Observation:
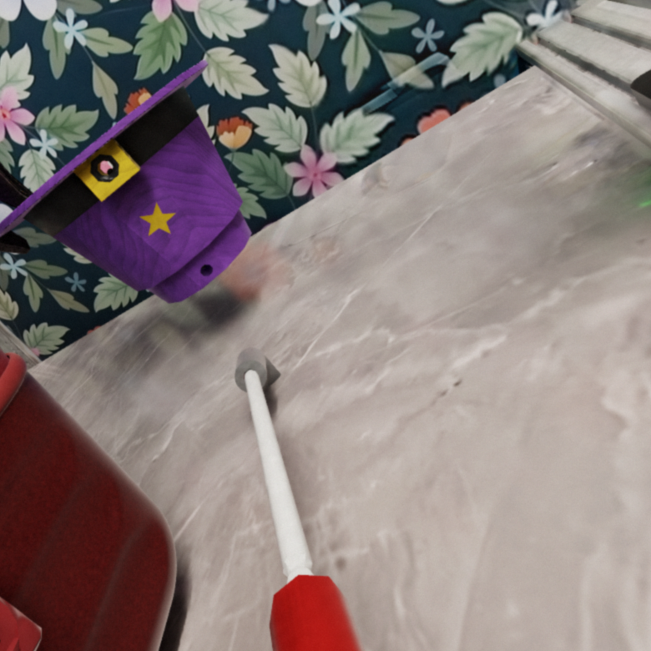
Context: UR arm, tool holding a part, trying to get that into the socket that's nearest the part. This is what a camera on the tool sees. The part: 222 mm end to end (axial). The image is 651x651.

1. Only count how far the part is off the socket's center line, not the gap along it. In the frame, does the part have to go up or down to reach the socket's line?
It has to go down in the frame.
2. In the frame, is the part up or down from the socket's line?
It's up from the line in the frame.
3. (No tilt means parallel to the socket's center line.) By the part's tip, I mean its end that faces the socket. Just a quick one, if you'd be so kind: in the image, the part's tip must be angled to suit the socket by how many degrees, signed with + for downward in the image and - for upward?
+5°
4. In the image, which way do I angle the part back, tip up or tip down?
Tip down
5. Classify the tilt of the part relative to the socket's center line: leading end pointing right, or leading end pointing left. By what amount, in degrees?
5° left
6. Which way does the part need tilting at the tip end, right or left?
Right
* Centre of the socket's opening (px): (250, 376)
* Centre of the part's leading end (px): (250, 371)
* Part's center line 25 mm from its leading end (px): (254, 389)
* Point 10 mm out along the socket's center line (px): (250, 381)
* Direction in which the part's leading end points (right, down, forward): [-0.13, -0.04, 0.99]
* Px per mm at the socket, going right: 2.1
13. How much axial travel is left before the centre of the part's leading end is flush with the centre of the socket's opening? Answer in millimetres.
Unclear from nearly end-on: roughly 0 to 17 mm. A side view would help.
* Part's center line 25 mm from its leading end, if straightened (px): (249, 384)
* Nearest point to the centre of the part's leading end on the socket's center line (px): (250, 377)
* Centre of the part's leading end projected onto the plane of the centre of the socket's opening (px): (250, 370)
